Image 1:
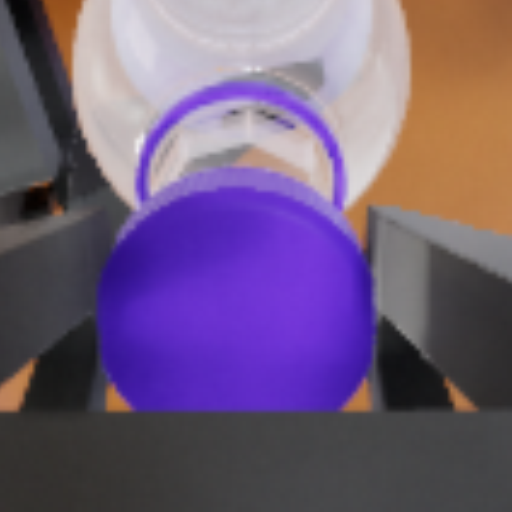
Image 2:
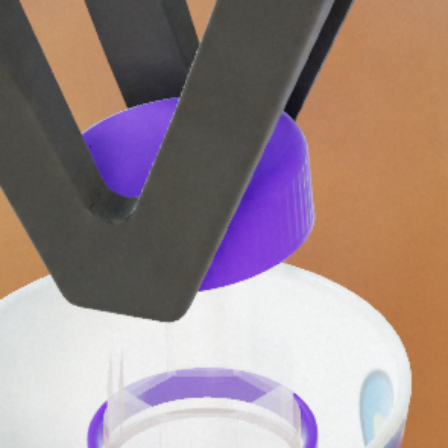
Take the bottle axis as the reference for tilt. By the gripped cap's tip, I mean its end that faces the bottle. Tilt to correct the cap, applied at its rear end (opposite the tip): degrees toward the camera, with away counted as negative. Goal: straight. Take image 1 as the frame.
-7°
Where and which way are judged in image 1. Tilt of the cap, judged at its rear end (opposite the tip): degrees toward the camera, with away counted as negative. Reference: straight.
7°
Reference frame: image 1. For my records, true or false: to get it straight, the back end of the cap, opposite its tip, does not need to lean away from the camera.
False
